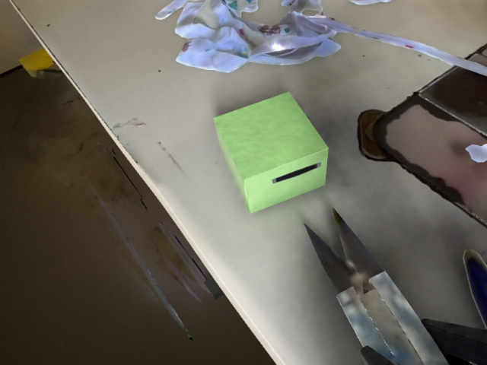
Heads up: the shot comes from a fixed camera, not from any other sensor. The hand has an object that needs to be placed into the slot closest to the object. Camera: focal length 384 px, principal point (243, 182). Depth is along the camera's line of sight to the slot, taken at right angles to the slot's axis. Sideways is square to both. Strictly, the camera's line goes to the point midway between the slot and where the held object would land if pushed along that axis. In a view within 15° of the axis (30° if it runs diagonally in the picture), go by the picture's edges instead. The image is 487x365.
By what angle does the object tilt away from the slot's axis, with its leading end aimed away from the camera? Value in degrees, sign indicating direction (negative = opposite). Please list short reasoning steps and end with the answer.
Leading end at (317, 214)
50 mm back along its center line: (373, 303)
If it were straight, that would be at (372, 306)
The difference has a component of 1.1 px closer to the camera
At about 0.54 px/mm, that's 1.1 / 0.54 = 2.0 mm
Its back end leans asin(2.0 / 50) = 2° that way, so its leading end points farther from the camera
Answer: 2
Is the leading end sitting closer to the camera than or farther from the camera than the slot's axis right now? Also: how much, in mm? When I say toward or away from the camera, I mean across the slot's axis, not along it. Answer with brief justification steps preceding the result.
Leading end at (317, 214), slot at (296, 173)
Gap along the axis ≈ 24.5 mm
Pushed straight in, it lands at (296, 179)
Its miss has a component of 5.1 px farther from the camera
Scale that way ≈ 1.02 px/mm
Offset = 5.1 / 1.02 = 5.0 mm
Answer: 5.0 mm farther
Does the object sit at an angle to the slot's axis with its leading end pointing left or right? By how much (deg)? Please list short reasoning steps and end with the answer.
Leading end at (317, 214)
50 mm back along its center line: (373, 303)
If it were straight, that would be at (372, 306)
The difference has a component of 2.9 px right
At about 2.38 px/mm, that's 2.9 / 2.38 = 1.2 mm
Its back end leans asin(1.2 / 50) = 1° that way, so its leading end points left
Answer: 1° left
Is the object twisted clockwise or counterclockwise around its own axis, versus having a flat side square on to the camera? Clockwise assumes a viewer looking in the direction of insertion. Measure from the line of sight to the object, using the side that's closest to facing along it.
Clockwise
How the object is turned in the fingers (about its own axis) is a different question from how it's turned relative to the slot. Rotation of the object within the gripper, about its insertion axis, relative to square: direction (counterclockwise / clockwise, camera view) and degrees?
counterclockwise, 13°
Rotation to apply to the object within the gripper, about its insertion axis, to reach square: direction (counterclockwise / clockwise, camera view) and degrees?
clockwise, 13°
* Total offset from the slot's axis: 5.3 mm
